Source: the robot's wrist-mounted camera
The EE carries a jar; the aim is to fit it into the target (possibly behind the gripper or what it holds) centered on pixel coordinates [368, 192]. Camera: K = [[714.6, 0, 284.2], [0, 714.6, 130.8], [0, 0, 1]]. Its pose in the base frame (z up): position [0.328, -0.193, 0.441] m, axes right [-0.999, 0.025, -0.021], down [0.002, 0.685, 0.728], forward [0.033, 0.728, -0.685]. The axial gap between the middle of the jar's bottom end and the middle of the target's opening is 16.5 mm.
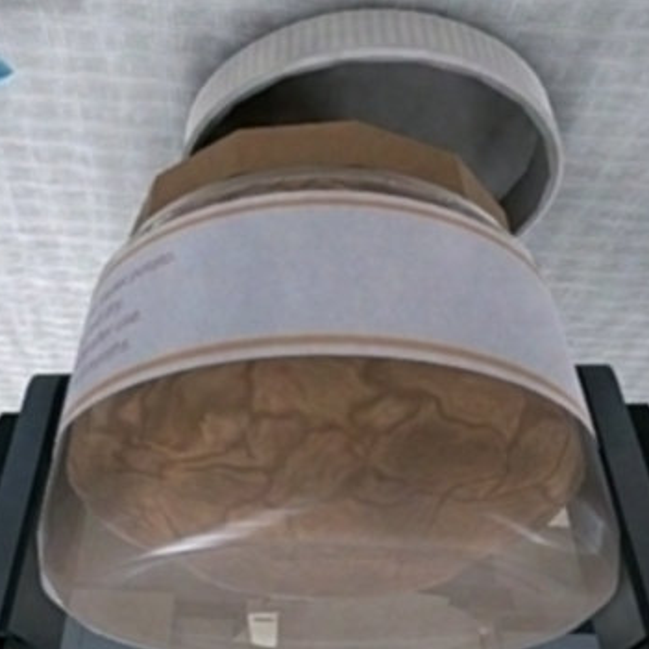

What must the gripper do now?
Tilt the jar's back end 3° to the far side, pivoting on its leading end. Shift the jar 11 mm right and 1 mm to the far side. Then slide it straight in.
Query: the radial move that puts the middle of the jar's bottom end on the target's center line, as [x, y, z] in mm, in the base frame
[-11.5, 0.3, 0.0]
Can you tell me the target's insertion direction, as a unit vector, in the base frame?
[0.00, 0.00, -1.00]
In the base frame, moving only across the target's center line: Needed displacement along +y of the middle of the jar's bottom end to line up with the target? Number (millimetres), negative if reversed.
0
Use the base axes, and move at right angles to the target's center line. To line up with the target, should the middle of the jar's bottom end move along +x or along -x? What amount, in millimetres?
-x, 12 mm
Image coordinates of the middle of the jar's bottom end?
(316, 254)
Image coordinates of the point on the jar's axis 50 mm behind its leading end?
(321, 518)
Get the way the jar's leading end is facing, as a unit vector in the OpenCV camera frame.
[0.02, -0.70, 0.72]
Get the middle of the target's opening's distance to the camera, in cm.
15.9 cm
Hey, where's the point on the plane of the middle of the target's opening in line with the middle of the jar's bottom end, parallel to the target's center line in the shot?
(315, 191)
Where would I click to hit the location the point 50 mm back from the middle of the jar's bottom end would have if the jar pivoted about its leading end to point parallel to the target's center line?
(319, 523)
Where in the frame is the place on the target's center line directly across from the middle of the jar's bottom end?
(372, 255)
